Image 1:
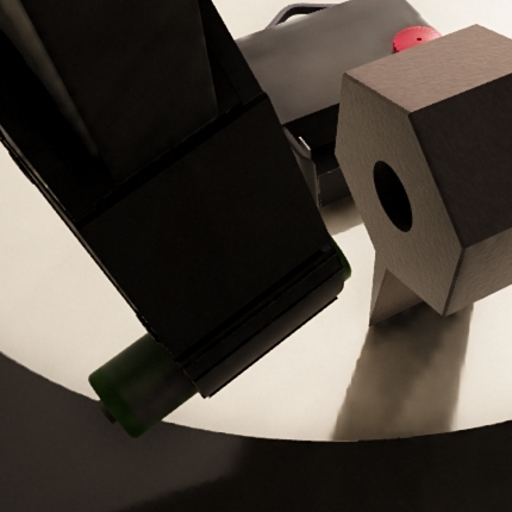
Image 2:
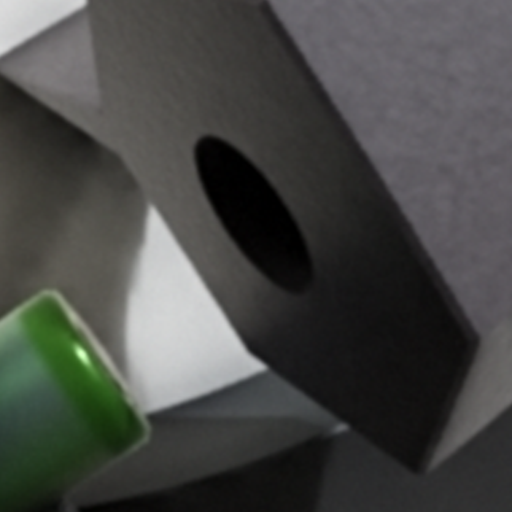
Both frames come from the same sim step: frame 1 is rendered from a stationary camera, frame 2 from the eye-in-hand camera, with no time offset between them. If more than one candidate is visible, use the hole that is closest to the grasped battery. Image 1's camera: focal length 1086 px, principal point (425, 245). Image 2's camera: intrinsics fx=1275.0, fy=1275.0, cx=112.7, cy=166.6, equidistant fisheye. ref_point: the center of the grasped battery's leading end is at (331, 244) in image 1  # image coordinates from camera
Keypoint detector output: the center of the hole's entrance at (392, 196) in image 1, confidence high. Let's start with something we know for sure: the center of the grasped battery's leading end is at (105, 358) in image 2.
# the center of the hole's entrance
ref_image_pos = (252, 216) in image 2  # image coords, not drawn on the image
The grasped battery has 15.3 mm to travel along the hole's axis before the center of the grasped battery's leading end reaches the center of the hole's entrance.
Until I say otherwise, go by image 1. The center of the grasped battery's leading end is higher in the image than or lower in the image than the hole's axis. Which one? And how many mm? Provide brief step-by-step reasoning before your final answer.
Leading end at (331, 244), hole at (392, 196)
Gap along the axis ≈ 15.3 mm
Pushed straight in, it lands at (402, 214)
Its miss has a component of 20.0 px down in the image
Scale that way ≈ 5.21 px/mm
Offset = 20.0 / 5.21 = 3.8 mm
=> lower, 3.8 mm
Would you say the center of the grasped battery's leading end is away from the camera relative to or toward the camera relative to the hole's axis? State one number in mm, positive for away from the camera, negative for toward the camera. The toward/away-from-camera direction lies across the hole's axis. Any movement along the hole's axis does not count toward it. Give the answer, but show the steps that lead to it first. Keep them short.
Image 1: leading end at (331, 244), hole at (392, 196)
Image 2: leading end at (105, 358), hole at (252, 216)
Let g be the gap along the axis, d the offset away from image 1's camera, and s the offset downward in image 1
s ≈ 3.8 mm
In image 1 it looks 13.9 mm out along the axis: 0.93 g + 0.36 d = 13.9
In image 2 it looks 2.7 mm across the axis (down is positive): -0.89 d + 0.45 s = 2.7
Solving: g = 15.4 mm, d = -1.1 mm
=> -1.1
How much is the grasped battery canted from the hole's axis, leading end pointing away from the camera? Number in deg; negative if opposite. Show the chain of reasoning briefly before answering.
If it were straight, the grasped battery would be seen about 73° from end-on
It's seen about 79° from end-on
Its tail end leans 79 - 73 = 6° away from the camera, so its leading end points toward the camera
=> -6
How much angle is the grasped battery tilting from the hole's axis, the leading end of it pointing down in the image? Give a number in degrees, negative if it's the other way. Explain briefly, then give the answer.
Leading end at (331, 244)
50 mm back along its center line: (105, 412)
If it were straight, that would be at (72, 356)
The difference has a component of 65.5 px down in the image
At about 5.81 px/mm, that's 65.5 / 5.81 = 11.3 mm
Its tail end leans asin(11.3 / 50) = 13° that way, so its leading end points up in the image
=> -13
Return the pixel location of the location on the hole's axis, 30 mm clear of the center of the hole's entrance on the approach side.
(250, 256)
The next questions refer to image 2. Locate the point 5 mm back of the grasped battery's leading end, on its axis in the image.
(52, 395)
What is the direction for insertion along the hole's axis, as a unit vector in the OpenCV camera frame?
[0.81, -0.52, 0.27]
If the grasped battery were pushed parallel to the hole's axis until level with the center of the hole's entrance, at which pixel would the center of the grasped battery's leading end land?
(260, 251)
